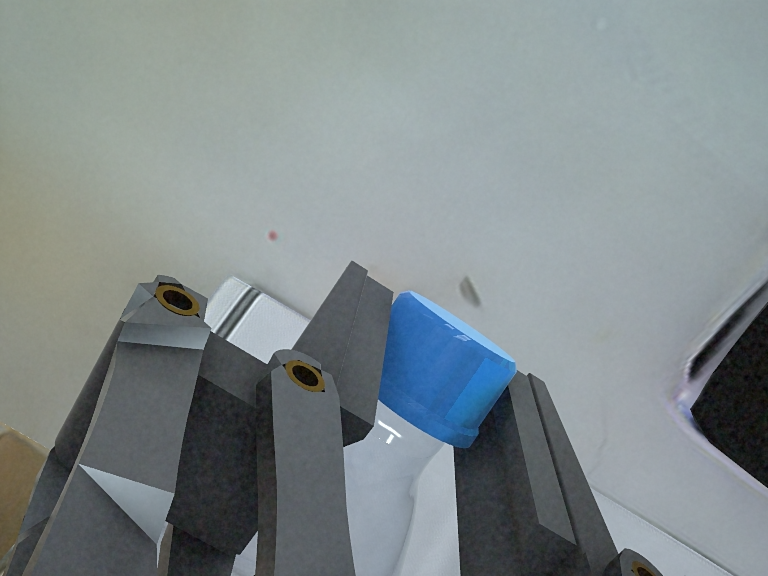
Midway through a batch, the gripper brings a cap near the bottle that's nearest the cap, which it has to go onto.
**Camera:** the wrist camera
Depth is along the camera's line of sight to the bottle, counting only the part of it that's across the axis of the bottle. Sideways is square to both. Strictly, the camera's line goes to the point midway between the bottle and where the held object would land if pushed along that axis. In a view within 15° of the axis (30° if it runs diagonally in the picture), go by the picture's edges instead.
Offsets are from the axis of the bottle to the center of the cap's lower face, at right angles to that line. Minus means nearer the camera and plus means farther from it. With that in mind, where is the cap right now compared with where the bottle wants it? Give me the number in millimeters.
-5.0 mm
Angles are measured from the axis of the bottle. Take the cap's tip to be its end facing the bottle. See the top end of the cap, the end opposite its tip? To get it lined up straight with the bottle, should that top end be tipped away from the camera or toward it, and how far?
Toward the camera, 22 degrees.
